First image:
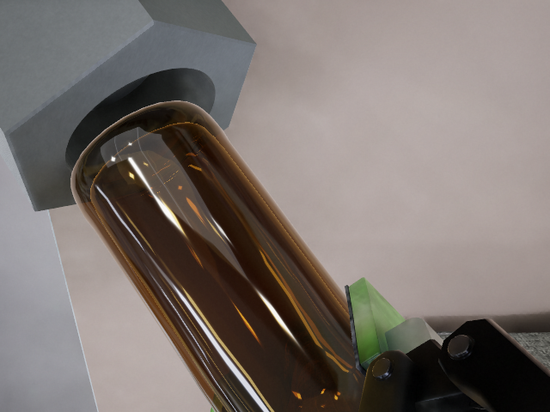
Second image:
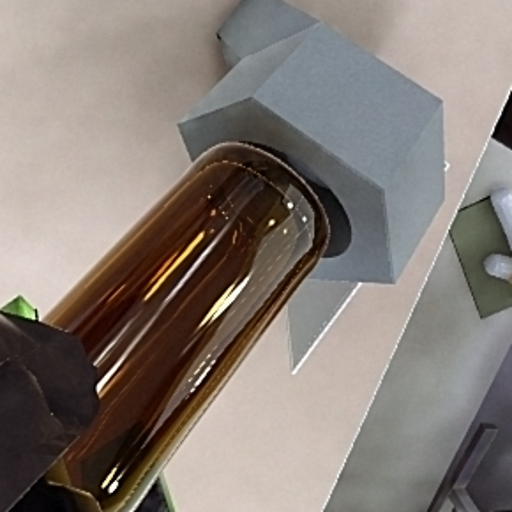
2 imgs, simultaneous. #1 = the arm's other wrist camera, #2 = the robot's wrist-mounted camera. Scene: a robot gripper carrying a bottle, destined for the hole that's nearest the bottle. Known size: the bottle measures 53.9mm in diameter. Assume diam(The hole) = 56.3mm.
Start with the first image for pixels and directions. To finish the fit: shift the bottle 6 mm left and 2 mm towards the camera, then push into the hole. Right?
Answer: Not yet. That move goes the wrong way. Swing the bottle's tail end 2° towards the camera, pivoting on its leading end. Shift the bottle 6 mm right and 2 mm towards the camera. Then push it straight in.
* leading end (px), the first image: (137, 146)
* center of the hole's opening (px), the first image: (146, 129)
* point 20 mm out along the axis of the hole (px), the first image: (177, 174)
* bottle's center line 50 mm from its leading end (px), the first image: (220, 264)
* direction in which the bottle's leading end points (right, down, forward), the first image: [-0.59, -0.79, 0.16]
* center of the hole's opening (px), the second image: (280, 202)
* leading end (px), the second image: (270, 194)
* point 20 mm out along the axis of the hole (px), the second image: (248, 242)
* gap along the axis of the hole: 2 mm
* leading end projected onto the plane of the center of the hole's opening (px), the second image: (273, 189)
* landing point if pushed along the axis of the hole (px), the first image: (133, 141)
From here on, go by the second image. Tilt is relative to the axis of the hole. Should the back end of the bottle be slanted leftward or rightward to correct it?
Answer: It should be slanted rightward.
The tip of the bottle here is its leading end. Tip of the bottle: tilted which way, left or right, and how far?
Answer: 2° to the right
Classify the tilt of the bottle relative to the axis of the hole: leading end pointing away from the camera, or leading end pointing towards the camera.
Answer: towards
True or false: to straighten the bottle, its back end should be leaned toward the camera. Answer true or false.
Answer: true
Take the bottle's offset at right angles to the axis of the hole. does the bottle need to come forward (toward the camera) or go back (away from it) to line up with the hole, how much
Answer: back, 4 mm
